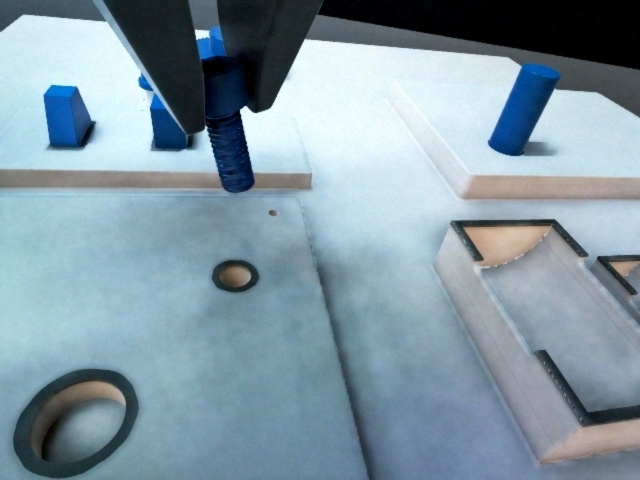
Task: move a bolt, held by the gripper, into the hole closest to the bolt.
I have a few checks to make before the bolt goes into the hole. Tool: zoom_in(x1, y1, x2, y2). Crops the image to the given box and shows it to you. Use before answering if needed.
zoom_in(180, 20, 500, 340)
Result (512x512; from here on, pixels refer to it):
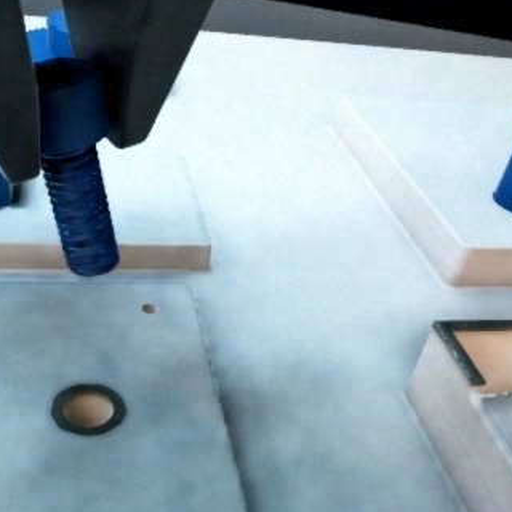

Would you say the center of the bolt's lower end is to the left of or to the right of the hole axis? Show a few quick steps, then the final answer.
Bottom at (93, 261), hole at (88, 408)
Gap along the axis ≈ 29.2 mm
Pushed straight in, it lands at (92, 397)
Its miss has a component of 4.3 px to the right
Scale that way ≈ 5.72 px/mm
Offset = 4.3 / 5.72 = 0.8 mm
So: Right

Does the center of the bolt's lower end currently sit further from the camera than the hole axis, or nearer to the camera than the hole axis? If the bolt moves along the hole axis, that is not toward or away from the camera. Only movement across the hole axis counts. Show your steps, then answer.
Bottom at (93, 261), hole at (88, 408)
Gap along the axis ≈ 29.2 mm
Pushed straight in, it lands at (92, 397)
Its miss has a component of 11.0 px further from the camera
Scale that way ≈ 4.03 px/mm
Offset = 11.0 / 4.03 = 2.7 mm
So: Further
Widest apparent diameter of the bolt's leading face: 53 px
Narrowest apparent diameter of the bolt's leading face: 28 px
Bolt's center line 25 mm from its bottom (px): (54, 96)
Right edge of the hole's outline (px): (114, 408)
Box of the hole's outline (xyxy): [63, 391, 113, 427]
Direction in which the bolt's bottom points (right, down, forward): [0.06, 0.74, 0.66]
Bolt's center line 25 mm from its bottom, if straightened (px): (94, 96)
